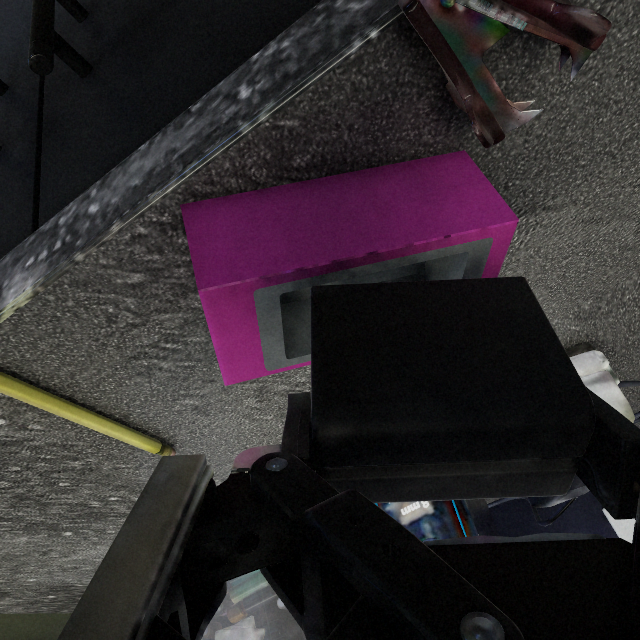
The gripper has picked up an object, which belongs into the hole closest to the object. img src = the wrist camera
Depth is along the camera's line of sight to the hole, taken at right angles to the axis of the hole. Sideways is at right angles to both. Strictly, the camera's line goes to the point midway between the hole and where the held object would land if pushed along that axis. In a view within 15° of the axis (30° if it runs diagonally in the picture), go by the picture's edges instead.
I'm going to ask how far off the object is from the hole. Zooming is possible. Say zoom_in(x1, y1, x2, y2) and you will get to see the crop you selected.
zoom_in(240, 160, 630, 550)
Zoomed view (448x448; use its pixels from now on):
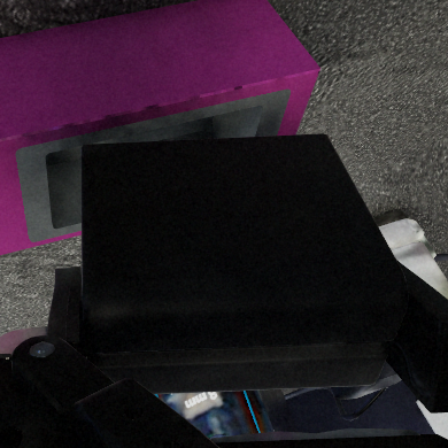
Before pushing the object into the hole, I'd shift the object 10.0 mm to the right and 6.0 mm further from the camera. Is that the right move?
No. That move goes the wrong way. Swing the object's rear end 9 degrees to the right and 18 degrees further from the camera, pivoting on its leading end. Move the object 10.0 mm to the left and 6.0 mm further from the camera. Then guide it straight in.
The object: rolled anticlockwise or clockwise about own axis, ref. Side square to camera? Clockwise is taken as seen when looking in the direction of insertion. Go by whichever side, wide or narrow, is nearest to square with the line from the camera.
clockwise
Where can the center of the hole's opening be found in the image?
[153, 170]
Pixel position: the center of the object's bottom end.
[199, 191]
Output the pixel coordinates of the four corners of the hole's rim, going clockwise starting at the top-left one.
[44, 154], [265, 104], [241, 183], [52, 230]
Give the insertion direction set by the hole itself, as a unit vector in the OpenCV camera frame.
[-0.28, -0.75, 0.59]
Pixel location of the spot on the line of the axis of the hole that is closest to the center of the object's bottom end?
[174, 214]
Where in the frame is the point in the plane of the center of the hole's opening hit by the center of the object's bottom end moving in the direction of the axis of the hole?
[176, 146]
